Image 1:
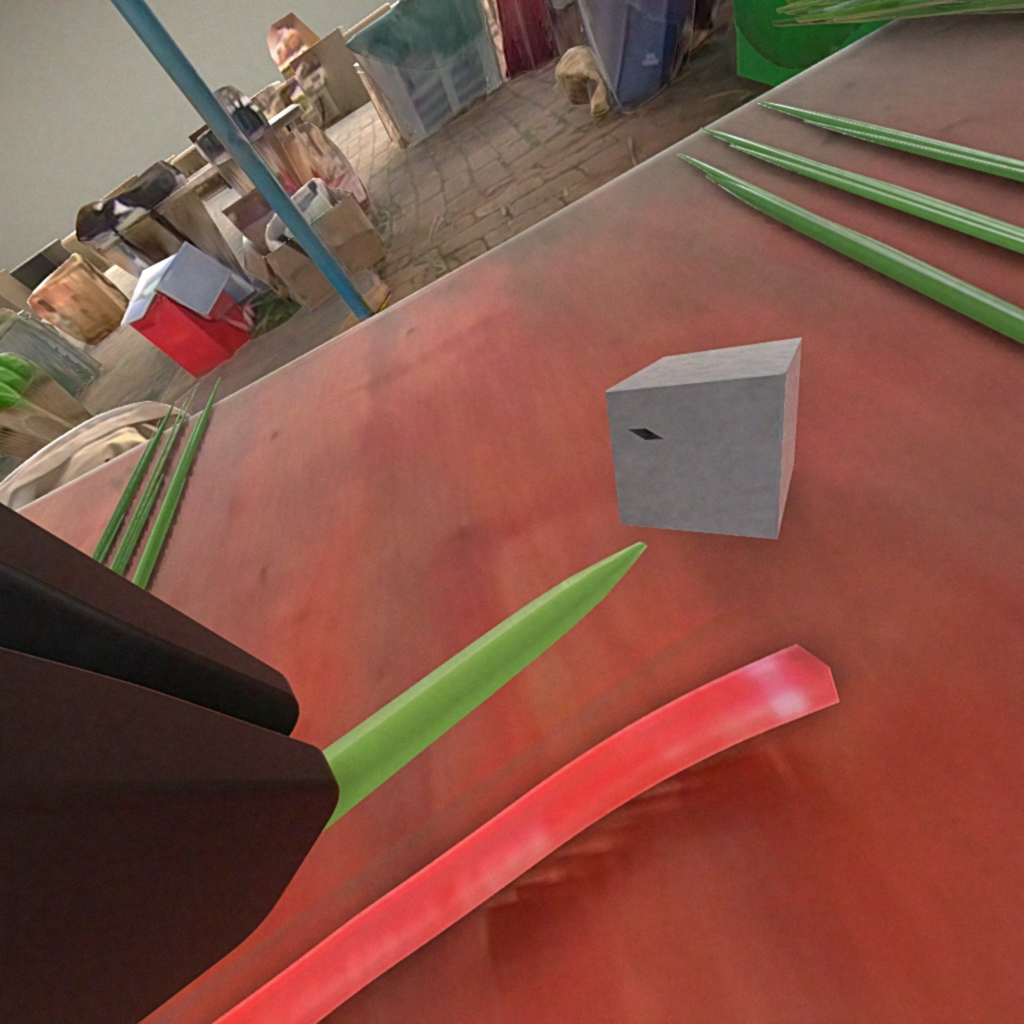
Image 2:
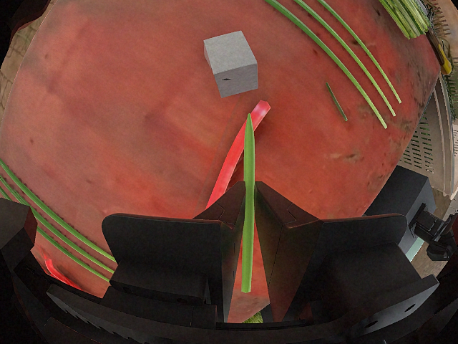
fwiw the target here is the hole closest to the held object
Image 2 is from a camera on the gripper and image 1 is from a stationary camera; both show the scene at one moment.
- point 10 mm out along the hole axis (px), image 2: [230, 90]
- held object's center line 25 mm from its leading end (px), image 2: [249, 149]
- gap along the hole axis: 26 mm
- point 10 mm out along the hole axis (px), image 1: [626, 451]
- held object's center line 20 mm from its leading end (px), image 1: [545, 618]
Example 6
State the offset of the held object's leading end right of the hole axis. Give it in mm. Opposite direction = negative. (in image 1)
10
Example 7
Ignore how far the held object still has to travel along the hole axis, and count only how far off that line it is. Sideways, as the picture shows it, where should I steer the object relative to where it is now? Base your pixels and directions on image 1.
Further left
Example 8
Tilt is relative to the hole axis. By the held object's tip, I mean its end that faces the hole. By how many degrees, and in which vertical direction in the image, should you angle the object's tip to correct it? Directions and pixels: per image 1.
4° down
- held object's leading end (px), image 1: [644, 543]
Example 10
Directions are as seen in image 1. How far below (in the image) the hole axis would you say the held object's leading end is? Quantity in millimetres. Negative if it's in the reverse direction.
6
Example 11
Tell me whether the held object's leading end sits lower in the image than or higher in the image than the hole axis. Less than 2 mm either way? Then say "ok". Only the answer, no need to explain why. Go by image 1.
lower
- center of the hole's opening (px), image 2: [226, 79]
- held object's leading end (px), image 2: [249, 113]
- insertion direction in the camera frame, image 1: [0.56, -0.44, 0.71]
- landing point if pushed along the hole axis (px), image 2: [238, 83]
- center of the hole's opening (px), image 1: [645, 434]
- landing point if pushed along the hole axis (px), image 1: [690, 475]
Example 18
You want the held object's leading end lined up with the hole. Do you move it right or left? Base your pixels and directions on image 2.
left
